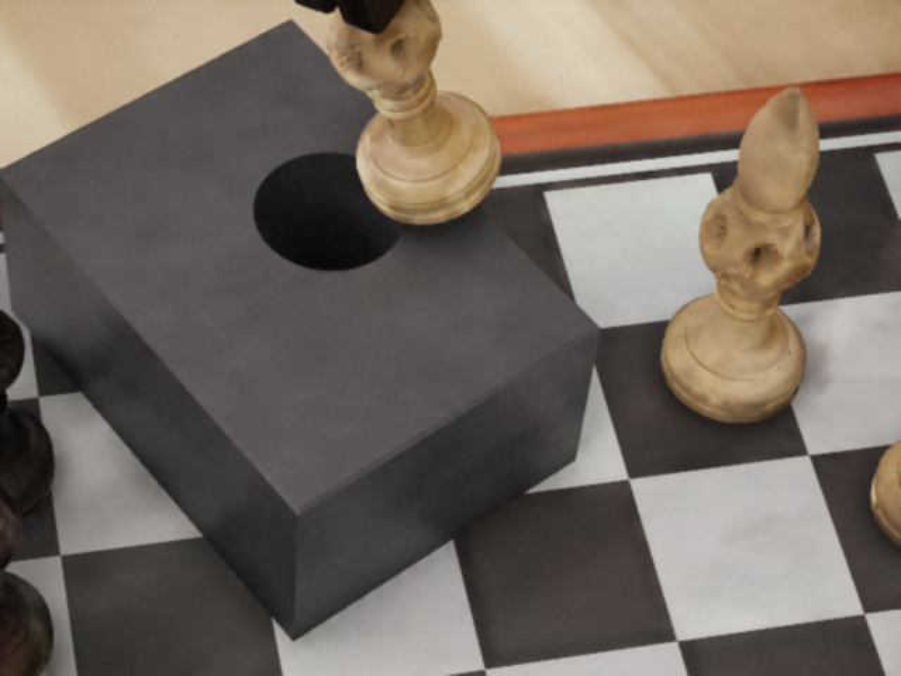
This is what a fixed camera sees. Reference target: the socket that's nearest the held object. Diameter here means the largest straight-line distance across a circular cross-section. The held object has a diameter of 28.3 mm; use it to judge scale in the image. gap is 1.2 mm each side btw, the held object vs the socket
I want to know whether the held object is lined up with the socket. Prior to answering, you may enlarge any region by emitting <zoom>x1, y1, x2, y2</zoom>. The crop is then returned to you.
<zoom>150, 0, 700, 550</zoom>
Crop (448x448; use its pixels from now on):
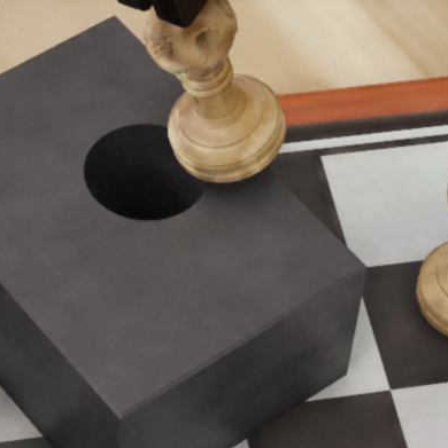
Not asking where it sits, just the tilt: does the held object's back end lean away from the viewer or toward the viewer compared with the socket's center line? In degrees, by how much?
Toward, 7 deg
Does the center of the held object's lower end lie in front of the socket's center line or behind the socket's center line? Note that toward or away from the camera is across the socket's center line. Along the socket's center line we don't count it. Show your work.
Lower end at (229, 136), socket at (146, 171)
Gap along the axis ≈ 8.9 mm
Pushed straight in, it lands at (227, 159)
Its miss has a component of 17.9 px away from the viewer
Scale that way ≈ 3.11 px/mm
Offset = 17.9 / 3.11 = 5.8 mm
So: Behind
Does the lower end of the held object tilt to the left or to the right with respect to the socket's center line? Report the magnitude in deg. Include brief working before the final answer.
Lower end at (229, 136)
30 mm back along its center line: (203, 64)
If it were straight, that would be at (237, 52)
The difference has a component of 33.8 px to the left
At about 4.29 px/mm, that's 33.8 / 4.29 = 7.9 mm
Its back end leans asin(7.9 / 30) = 15° that way, so its lower end points to the right
So: Right, 15 deg
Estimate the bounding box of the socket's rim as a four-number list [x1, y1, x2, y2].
[83, 123, 209, 220]
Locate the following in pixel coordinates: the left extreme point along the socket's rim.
(83, 166)
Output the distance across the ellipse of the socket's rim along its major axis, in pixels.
126 px
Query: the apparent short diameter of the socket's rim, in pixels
96 px
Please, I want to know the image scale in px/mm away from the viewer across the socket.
3.1
